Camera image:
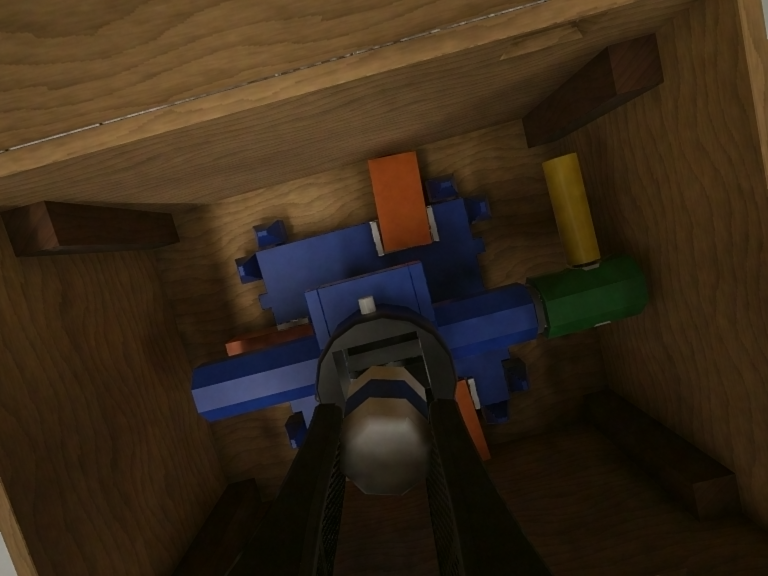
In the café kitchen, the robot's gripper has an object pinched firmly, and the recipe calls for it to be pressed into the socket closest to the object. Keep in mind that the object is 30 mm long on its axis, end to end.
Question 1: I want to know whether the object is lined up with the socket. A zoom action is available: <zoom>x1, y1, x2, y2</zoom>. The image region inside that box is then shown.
<zoom>250, 260, 500, 510</zoom>
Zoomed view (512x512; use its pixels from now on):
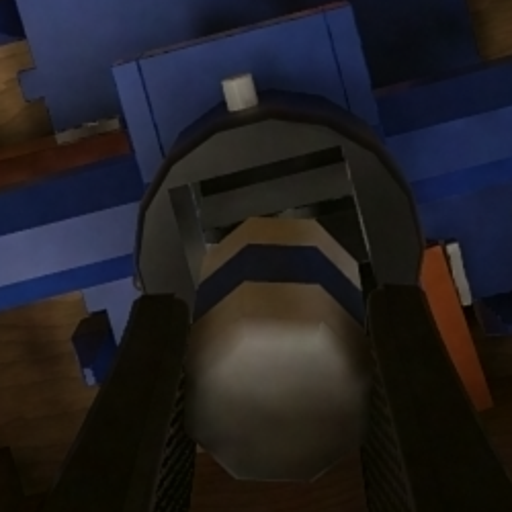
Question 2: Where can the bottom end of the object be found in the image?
(279, 281)
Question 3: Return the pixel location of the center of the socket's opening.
(279, 257)
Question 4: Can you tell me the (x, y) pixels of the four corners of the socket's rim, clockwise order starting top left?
(166, 188), (343, 143), (390, 325), (217, 368)
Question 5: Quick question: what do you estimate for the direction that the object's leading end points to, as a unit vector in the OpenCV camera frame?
[0.01, -0.27, 0.96]
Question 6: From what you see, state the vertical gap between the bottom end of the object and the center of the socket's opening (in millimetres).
9.0 mm
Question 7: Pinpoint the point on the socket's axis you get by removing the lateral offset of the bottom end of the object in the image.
(279, 278)
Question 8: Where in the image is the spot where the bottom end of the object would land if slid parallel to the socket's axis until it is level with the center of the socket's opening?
(278, 260)
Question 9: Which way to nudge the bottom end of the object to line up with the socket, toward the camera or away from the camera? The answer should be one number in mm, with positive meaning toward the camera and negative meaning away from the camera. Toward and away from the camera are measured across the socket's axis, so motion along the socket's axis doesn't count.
0.4
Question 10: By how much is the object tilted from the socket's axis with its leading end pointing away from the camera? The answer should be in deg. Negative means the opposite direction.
-9
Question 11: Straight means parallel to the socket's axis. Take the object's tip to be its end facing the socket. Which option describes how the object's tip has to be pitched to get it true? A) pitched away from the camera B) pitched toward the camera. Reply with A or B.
A
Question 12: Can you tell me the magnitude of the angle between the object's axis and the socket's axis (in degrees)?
9°
